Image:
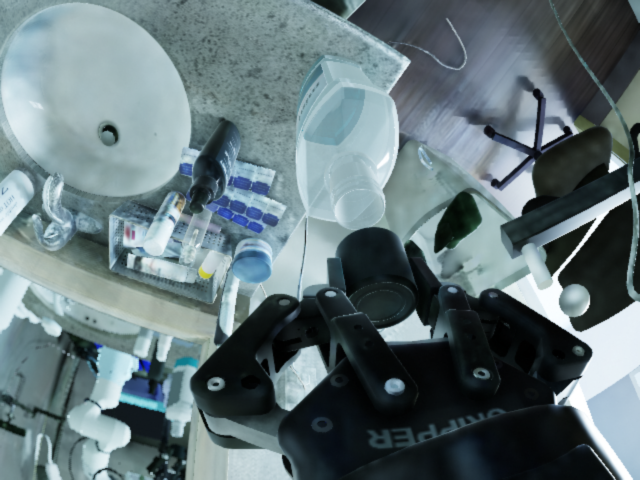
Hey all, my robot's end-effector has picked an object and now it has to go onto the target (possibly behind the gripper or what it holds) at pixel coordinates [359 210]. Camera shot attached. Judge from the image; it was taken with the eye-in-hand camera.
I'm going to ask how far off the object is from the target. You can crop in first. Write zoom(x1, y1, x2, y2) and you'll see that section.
zoom(240, 160, 440, 360)
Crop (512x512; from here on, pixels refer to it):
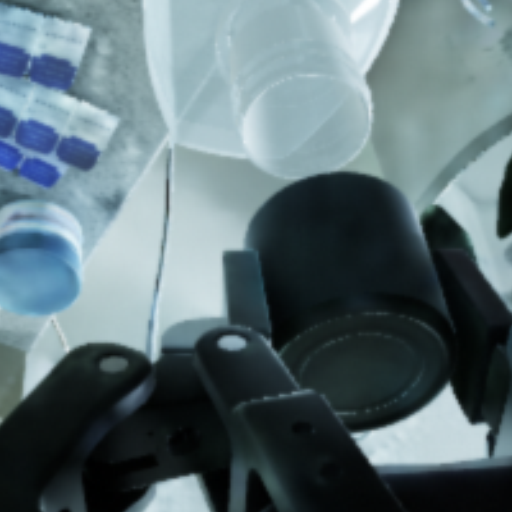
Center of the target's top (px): [305, 128]
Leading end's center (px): [332, 242]
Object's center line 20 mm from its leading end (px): [344, 302]
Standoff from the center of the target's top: 30.0 mm
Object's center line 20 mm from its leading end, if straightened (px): [347, 308]
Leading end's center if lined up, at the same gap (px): [326, 209]
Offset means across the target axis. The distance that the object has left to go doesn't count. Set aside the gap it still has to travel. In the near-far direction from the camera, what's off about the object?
It's too far from the camera.
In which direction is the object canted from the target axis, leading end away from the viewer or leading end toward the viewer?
Away
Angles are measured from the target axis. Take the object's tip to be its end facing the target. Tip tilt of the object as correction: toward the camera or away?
As correction, the tip should be tilted 5.7° toward the camera.
